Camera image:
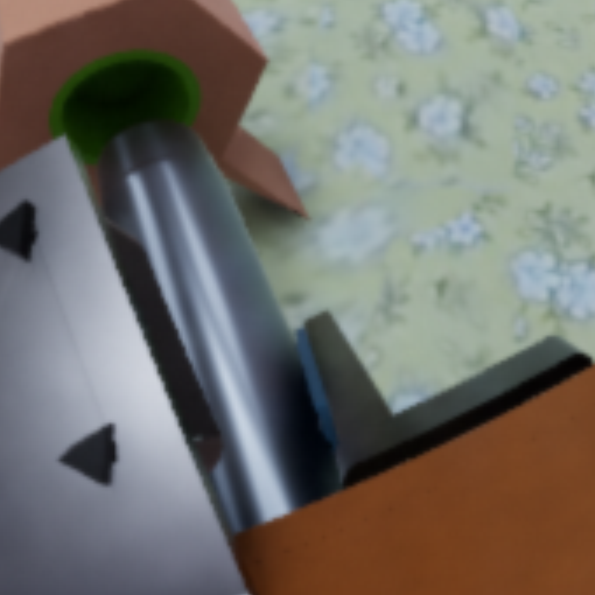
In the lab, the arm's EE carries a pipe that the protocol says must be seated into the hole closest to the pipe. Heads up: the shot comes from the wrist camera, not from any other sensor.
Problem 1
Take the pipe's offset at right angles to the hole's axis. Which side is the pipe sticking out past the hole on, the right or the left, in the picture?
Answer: right
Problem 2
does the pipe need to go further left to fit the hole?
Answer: yes
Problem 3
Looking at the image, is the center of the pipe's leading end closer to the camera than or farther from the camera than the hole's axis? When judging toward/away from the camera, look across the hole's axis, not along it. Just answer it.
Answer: farther
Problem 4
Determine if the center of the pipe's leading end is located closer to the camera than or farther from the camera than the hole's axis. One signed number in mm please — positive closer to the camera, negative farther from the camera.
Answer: -6.4
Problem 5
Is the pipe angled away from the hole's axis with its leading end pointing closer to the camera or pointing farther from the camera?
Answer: farther
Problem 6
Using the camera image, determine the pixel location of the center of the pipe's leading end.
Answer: (149, 158)
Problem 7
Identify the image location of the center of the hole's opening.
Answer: (126, 112)
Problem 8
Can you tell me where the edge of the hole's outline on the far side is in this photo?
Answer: (141, 153)
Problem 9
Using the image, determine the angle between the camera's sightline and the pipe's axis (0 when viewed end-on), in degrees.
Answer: 47
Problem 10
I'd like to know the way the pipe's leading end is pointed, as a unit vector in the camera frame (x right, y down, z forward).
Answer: [-0.27, -0.78, 0.56]
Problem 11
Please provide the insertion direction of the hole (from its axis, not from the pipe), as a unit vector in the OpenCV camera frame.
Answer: [-0.26, -0.80, 0.53]
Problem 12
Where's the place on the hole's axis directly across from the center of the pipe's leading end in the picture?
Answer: (137, 145)
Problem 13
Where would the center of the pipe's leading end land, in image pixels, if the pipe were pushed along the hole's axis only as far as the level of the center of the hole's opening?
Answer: (137, 125)
